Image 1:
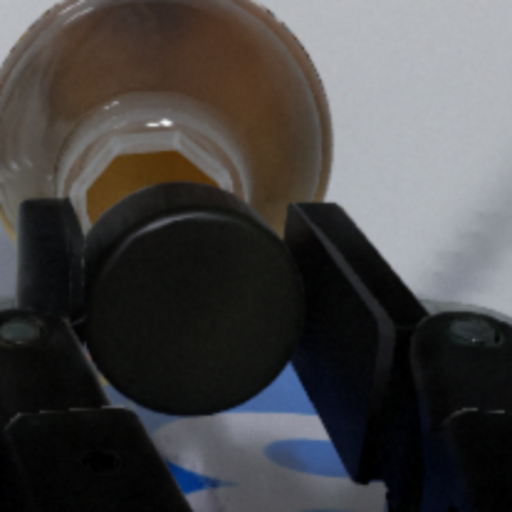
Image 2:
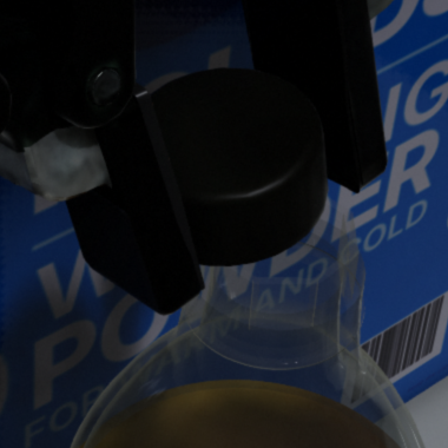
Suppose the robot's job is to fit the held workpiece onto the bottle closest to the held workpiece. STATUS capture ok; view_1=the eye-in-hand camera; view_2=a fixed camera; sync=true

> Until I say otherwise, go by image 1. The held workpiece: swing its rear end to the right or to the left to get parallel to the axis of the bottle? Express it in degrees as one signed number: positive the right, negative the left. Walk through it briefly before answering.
Leading end at (177, 285)
10 mm back along its center line: (190, 307)
If it were straight, that would be at (178, 305)
The difference has a component of 12.8 px to the right
At about 7.73 px/mm, that's 12.8 / 7.73 = 1.7 mm
Its rear end leans asin(1.7 / 10) = 10° that way, so its leading end points to the left
Final answer: -10

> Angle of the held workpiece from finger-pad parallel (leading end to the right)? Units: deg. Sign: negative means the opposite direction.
-1

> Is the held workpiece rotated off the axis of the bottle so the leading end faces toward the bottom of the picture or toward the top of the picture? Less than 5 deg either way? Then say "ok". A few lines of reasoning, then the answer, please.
Leading end at (177, 285)
10 mm back along its center line: (190, 307)
If it were straight, that would be at (178, 305)
The difference has a component of 2.5 px toward the bottom of the picture
At about 7.34 px/mm, that's 2.5 / 7.34 = 0.3 mm
Its rear end leans asin(0.3 / 10) = 2° that way, so its leading end points toward the top of the picture
Final answer: ok

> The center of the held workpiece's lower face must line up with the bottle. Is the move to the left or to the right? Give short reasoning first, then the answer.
Leading end at (177, 285), bottle at (153, 222)
Gap along the axis ≈ 3.7 mm
Pushed straight on, it lands at (176, 278)
Its miss has a component of 25.5 px to the right
Scale that way ≈ 7.12 px/mm
Offset = 25.5 / 7.12 = 3.6 mm
Final answer: Left

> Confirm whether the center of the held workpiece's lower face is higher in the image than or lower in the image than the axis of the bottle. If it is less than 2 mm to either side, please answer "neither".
Lower

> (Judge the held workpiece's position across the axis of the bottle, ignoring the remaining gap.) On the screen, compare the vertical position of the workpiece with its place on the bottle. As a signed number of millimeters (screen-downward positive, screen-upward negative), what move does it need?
-8.0 mm
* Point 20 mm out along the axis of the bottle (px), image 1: (151, 256)
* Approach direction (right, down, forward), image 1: [0.16, -0.18, 0.97]
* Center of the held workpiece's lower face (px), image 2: (228, 194)
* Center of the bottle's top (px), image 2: (279, 231)
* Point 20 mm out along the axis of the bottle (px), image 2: (292, 126)
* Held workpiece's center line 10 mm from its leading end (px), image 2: (223, 145)
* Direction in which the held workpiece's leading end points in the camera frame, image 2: [0.07, 0.65, 0.76]
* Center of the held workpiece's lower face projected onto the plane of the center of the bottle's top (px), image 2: (226, 212)

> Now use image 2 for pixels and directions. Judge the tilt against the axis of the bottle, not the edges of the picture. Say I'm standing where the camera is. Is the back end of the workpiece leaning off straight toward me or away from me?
Toward

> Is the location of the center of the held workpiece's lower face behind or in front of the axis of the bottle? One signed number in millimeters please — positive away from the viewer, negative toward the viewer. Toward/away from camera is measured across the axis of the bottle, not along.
3.0

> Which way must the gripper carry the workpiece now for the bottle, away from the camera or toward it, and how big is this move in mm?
Toward the camera, 3.0 mm.
